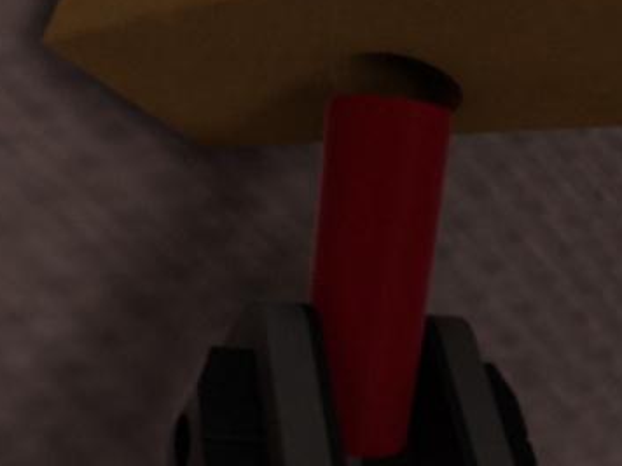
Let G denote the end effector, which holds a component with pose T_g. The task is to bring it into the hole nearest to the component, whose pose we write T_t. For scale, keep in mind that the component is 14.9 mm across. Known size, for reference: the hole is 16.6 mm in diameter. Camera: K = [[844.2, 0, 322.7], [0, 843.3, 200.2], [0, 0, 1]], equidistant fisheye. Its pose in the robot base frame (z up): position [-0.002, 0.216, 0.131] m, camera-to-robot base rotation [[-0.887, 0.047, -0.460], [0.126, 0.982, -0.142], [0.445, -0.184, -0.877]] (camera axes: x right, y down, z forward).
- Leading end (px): (390,108)
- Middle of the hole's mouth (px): (396,87)
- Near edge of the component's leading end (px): (394,96)
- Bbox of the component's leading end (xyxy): [327, 94, 452, 120]
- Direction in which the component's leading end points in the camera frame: [0.12, -0.99, 0.05]
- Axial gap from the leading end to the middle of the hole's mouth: 0.40 cm
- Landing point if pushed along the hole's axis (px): (396,78)
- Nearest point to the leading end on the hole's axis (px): (389,116)
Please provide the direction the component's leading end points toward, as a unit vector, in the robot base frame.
[-0.18, -0.97, 0.19]
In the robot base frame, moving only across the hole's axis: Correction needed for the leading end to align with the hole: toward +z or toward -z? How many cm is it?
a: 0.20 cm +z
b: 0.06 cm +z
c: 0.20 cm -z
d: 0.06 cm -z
c
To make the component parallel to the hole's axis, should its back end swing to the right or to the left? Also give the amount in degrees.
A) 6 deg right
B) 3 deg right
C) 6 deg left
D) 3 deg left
C
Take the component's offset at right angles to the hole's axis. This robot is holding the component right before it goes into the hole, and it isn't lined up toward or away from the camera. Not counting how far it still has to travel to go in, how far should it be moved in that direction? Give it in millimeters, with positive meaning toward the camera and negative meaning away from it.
-2.3 mm
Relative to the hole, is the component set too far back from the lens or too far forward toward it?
Too far forward toward the lens, 2.3 mm.
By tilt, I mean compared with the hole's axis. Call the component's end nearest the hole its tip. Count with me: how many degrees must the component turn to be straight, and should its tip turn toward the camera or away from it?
15 degrees, away from the camera.
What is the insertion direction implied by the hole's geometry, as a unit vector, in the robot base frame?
[-0.39, -0.92, 0.00]
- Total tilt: 17 deg
